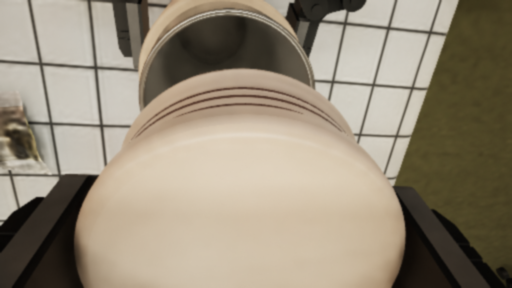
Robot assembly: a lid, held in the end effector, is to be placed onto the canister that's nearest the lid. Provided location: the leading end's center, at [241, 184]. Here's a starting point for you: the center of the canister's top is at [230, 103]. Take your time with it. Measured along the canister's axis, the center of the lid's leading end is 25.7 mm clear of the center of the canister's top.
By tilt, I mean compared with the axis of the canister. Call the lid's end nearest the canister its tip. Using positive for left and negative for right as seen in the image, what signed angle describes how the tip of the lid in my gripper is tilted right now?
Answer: -6°

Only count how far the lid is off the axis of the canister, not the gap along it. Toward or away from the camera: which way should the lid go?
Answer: Toward the camera

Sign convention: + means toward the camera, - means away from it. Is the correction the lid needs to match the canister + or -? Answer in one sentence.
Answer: The correction is +.
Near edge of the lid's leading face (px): [214, 70]
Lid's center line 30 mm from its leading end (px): [244, 273]
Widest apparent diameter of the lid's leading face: 240 px
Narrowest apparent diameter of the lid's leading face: 199 px
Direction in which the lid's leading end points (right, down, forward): [-0.05, -0.47, 0.88]
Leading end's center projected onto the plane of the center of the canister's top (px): [232, 142]
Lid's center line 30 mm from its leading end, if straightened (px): [260, 271]
